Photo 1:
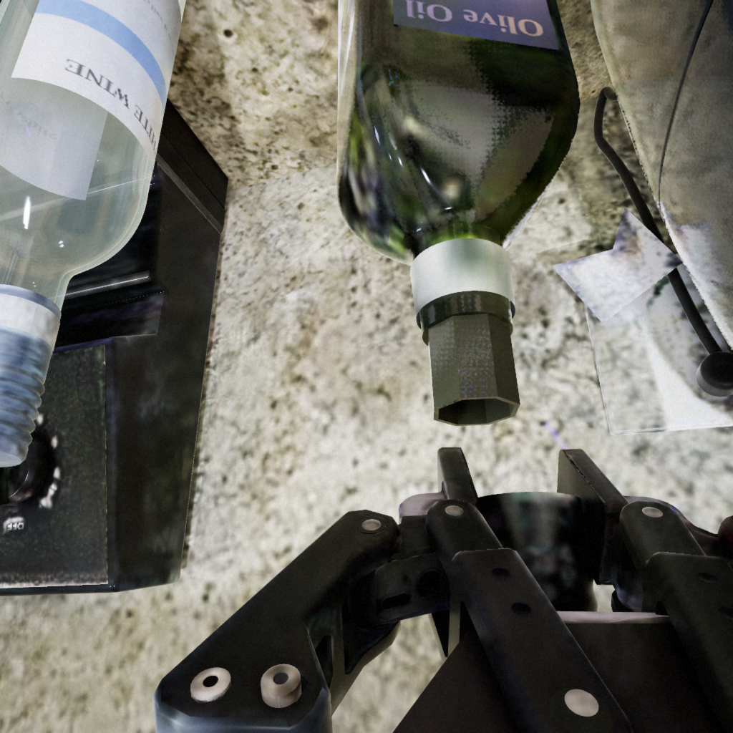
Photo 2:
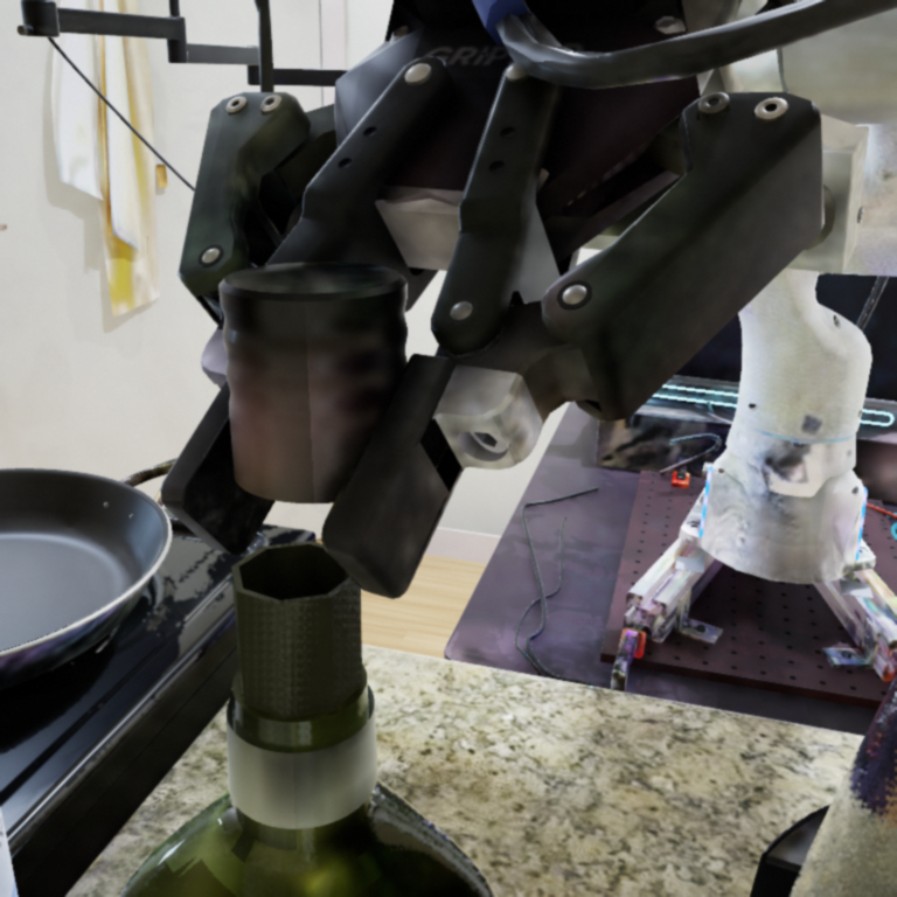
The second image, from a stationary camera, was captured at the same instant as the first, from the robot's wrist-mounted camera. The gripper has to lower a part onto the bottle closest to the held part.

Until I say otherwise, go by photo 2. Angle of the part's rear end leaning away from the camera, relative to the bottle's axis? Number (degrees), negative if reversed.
1

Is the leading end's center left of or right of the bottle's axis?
right

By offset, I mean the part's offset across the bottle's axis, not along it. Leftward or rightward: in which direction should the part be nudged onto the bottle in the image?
Leftward

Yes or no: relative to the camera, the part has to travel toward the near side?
No

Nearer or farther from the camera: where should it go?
farther

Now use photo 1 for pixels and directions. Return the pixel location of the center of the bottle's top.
(475, 412)

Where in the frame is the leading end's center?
(521, 503)

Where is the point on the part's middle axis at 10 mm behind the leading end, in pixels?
(525, 541)

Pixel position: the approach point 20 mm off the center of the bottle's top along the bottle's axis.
(482, 481)

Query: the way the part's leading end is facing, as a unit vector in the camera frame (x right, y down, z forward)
[0.01, -0.91, 0.42]

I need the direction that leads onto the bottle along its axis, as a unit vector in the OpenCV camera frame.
[-0.02, -0.91, 0.42]

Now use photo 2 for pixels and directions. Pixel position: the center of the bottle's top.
(295, 570)

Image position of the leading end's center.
(322, 468)

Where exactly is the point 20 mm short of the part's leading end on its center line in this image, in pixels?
(317, 359)

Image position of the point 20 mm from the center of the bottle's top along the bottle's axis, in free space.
(291, 477)

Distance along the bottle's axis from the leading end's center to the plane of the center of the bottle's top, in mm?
25.5 mm

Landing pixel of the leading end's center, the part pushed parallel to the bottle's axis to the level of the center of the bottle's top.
(326, 594)

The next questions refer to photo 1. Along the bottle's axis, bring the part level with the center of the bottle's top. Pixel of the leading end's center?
(510, 415)

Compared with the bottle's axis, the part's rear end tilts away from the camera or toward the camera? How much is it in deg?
0 deg
